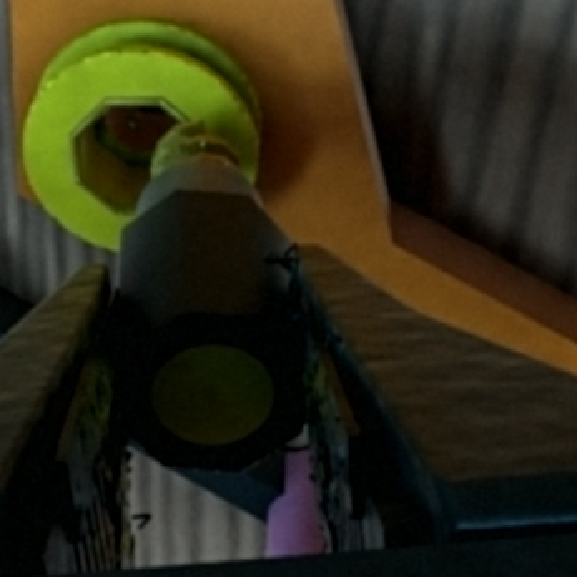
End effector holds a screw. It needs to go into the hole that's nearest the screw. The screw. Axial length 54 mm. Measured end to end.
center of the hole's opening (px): [139, 159]
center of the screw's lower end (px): [195, 156]
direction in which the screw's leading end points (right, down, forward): [0.01, -0.46, 0.89]
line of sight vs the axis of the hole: 31°
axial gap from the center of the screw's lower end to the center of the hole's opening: 6 mm
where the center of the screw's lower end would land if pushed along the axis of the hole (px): [199, 133]
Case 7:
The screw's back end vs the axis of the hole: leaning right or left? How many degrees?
6° right
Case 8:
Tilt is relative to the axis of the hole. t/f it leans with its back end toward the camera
true
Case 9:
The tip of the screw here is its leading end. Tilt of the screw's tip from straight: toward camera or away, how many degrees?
Away, 4°
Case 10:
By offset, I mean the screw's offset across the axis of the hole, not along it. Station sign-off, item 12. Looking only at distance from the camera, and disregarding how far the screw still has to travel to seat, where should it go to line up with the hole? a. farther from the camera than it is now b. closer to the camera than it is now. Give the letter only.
a
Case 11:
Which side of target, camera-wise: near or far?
Near.
